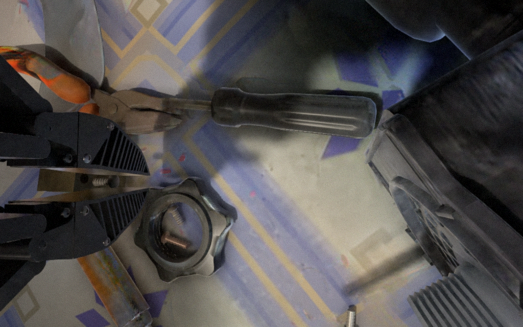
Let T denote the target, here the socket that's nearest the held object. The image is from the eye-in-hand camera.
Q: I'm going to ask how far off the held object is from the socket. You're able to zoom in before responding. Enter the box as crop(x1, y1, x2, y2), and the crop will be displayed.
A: crop(50, 140, 150, 240)
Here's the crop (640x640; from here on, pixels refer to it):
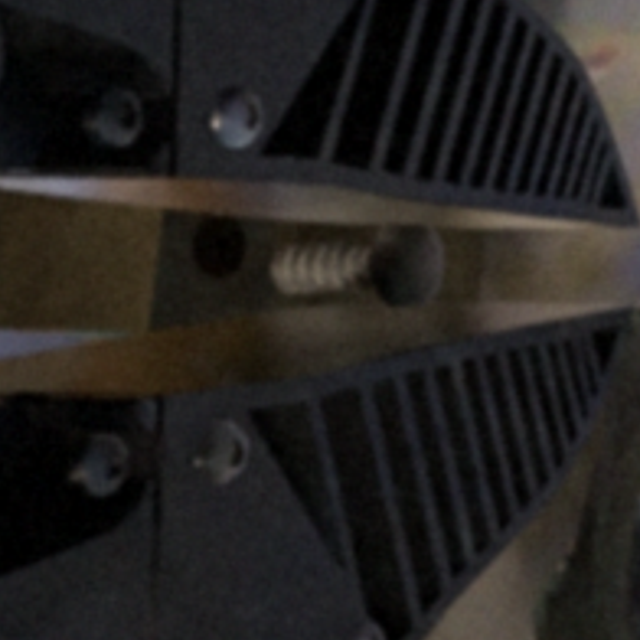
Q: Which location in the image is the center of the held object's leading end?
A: [271, 269]
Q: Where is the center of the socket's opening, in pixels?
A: [219, 246]
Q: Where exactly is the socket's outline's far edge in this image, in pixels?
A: [246, 247]
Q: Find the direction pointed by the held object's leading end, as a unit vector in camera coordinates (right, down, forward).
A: [-0.98, 0.05, 0.19]
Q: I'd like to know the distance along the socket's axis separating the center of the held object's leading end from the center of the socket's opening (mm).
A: 11.3 mm
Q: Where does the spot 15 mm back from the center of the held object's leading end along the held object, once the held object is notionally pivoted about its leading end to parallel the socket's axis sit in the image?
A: [404, 272]
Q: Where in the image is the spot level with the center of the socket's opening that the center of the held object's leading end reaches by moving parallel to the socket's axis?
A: [175, 267]
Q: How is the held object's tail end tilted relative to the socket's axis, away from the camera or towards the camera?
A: away
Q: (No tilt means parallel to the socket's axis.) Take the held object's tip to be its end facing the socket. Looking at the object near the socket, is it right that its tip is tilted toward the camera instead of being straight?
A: Yes
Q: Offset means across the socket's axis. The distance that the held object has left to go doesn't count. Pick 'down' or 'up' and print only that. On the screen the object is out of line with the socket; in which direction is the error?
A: down
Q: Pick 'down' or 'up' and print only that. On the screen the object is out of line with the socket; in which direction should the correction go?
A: up
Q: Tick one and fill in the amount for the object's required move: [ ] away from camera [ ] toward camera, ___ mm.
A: Away from camera, 4.7 mm
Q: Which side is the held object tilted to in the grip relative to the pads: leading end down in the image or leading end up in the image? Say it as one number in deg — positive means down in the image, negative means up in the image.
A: 4
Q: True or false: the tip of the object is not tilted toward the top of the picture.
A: True
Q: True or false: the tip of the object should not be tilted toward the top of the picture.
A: False
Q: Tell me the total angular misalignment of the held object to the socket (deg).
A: 6°
